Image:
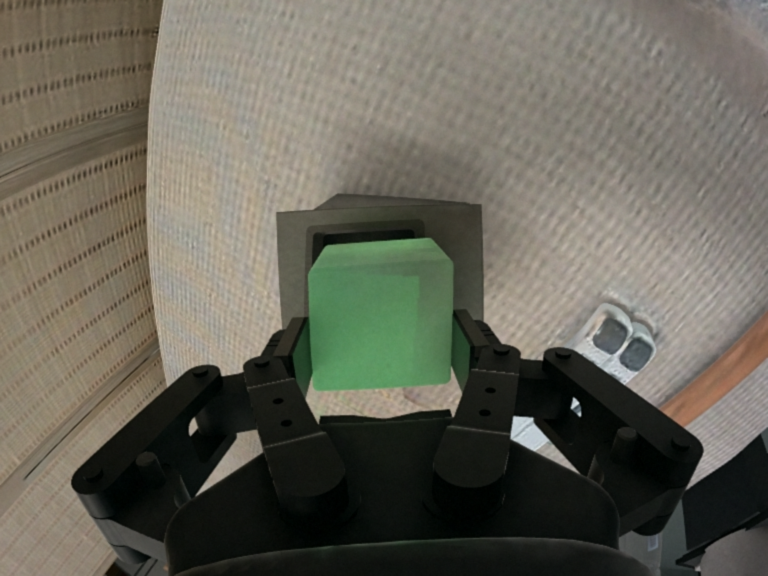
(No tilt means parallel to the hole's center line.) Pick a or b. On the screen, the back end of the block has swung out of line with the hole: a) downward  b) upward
a
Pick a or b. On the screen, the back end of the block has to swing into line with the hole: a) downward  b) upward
b
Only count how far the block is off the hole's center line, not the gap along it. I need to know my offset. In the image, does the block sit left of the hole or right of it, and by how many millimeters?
Right of it, 8 mm
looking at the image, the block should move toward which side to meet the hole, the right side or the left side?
the left side
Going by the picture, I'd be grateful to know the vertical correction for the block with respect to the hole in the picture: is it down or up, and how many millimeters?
Up, 5 mm
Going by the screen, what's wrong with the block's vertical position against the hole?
It's low
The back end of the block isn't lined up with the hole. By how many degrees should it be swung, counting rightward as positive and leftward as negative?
-4°
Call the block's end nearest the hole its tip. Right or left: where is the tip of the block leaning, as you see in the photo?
left
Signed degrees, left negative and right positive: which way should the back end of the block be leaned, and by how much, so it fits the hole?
-4°
